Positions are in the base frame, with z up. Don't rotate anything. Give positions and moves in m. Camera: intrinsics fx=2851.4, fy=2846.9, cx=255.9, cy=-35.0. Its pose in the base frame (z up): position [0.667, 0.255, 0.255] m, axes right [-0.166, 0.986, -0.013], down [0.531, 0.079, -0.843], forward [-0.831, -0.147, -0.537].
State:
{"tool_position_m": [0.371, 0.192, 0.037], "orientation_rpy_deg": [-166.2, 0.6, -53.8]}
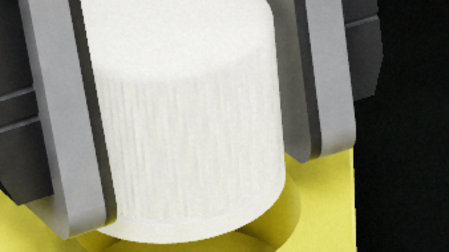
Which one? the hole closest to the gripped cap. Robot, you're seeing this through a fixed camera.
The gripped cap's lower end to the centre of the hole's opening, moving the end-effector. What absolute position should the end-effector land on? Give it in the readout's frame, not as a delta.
[0.373, 0.193, 0.034]
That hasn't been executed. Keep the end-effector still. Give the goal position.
[0.371, 0.192, 0.037]
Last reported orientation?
[-166.2, 0.6, -53.8]
